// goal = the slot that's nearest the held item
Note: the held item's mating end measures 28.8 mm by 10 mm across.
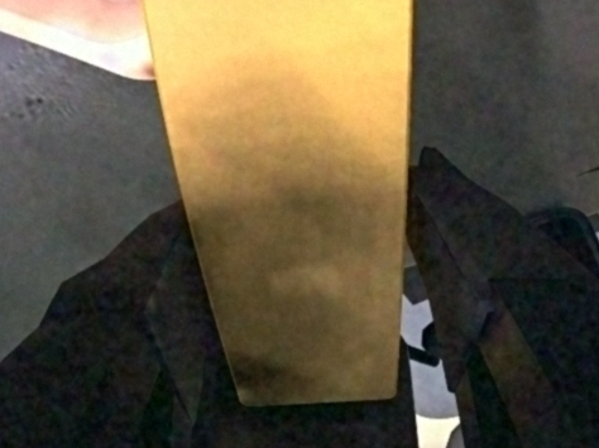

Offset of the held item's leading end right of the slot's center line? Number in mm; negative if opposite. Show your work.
Leading end at [317, 383], slot at [290, 392]
Gap along the axis ≈ 5.0 mm
Pushed straight in, it lands at [313, 395]
Its miss has a component of 23.9 px right
Scale that way ≈ 5.05 px/mm
Offset = 23.9 / 5.05 = 4.7 mm
Answer: 4.7
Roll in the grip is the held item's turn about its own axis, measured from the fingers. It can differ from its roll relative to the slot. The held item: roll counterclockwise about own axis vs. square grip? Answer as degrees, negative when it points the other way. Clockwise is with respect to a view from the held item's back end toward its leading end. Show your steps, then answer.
Across its leading end, its midline runs from [243, 387] to [393, 378]
Square in the fingers, that would run from [243, 388] to [393, 377]
So it's rolled about 1° clockwise
Answer: -1
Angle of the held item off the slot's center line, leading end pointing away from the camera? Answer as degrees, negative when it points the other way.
-6
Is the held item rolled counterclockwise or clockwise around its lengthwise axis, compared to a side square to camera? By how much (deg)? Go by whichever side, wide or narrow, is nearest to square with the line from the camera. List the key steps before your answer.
Across its leading end, its midline runs from [243, 387] to [393, 378]
Square to the camera, that would run from [243, 392] to [392, 374]
So it's rolled about 5° clockwise
Answer: 5° clockwise
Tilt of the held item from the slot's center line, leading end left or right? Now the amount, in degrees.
15° right
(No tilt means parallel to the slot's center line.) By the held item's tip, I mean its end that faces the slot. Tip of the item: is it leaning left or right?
Right.
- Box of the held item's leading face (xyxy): [241, 359, 396, 407]
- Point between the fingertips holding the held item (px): [298, 188]
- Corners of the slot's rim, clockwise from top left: [218, 362], [361, 376], [364, 422], [212, 410]
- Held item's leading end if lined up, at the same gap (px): [293, 380]
